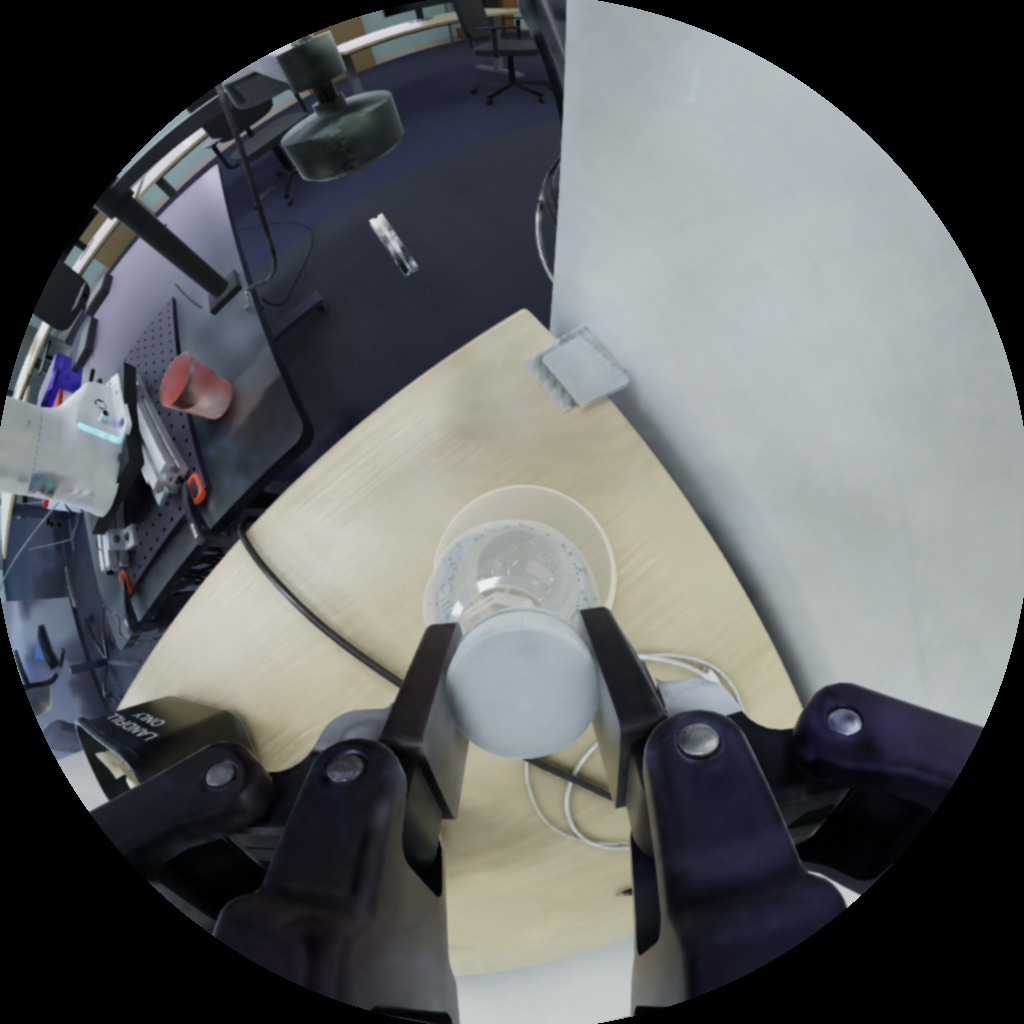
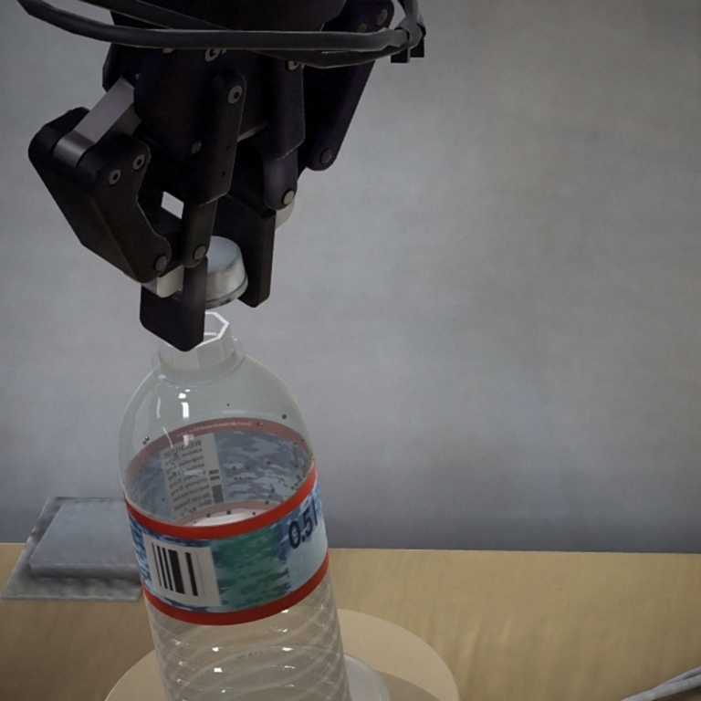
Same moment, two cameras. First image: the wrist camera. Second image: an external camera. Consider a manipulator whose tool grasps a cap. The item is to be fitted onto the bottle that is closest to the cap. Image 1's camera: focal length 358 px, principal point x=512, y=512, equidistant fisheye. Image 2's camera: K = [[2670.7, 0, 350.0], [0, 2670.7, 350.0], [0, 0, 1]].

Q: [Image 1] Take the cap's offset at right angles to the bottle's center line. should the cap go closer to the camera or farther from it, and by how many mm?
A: closer to the camera, 1.6 mm
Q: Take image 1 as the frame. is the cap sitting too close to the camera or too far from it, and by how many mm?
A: too far from the camera, 1.6 mm
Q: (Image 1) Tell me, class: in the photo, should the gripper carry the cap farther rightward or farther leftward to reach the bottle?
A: It should carry it farther leftward.
